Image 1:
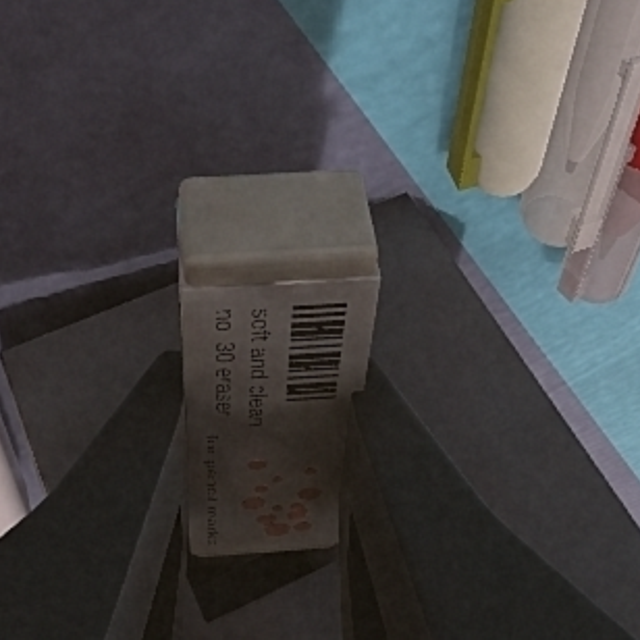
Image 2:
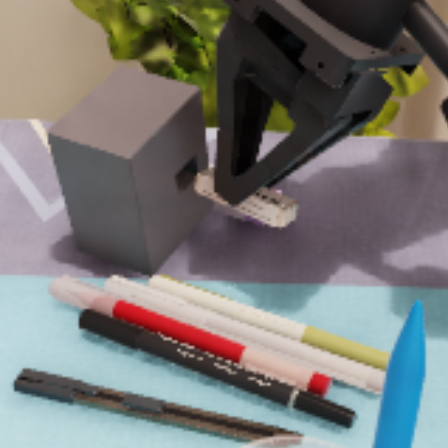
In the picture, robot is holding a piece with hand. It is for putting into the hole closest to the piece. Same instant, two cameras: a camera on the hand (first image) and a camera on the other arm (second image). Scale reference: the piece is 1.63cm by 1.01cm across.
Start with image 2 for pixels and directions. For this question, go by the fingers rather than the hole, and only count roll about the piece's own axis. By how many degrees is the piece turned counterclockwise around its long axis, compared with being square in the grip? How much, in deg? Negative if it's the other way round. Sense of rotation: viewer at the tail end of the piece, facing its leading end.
6
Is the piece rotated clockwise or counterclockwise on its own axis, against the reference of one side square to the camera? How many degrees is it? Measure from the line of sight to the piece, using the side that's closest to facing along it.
Unclear from this view: probably between 6° counterclockwise and 46° counterclockwise. A closer look or another angle would help.
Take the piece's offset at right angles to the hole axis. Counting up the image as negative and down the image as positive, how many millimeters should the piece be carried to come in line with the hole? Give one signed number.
+1.4 mm
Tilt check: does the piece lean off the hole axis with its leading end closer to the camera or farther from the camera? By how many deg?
closer, 1°
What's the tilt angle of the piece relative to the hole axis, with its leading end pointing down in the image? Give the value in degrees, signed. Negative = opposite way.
-5
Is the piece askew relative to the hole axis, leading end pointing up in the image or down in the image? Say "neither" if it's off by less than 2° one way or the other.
up
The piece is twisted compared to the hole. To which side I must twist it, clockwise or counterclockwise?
Counterclockwise
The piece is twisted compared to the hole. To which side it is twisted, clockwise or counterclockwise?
Clockwise
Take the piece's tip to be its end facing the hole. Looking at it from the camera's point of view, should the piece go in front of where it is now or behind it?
behind
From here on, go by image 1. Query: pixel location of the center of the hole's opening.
(258, 532)
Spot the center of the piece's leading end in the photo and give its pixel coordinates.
(261, 513)
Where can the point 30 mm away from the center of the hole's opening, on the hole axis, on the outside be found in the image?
(262, 418)
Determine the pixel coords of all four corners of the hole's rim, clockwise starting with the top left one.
(161, 515), (306, 449), (358, 549), (206, 624)
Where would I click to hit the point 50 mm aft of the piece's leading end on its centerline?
(276, 219)
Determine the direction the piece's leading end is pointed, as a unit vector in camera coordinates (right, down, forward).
[-0.01, 0.76, 0.65]
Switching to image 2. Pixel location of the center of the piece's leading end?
(203, 177)
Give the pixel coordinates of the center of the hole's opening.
(186, 175)
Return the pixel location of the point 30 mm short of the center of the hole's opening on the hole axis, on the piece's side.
(237, 191)
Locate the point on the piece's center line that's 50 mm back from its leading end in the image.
(288, 214)
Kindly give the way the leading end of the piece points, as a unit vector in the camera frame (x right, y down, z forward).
[-0.86, -0.42, 0.29]
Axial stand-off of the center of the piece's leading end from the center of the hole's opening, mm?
9.9 mm
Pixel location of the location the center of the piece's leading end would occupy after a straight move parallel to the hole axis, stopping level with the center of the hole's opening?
(187, 172)
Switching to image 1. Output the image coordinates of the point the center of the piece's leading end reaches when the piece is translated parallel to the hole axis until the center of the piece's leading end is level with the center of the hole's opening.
(260, 546)
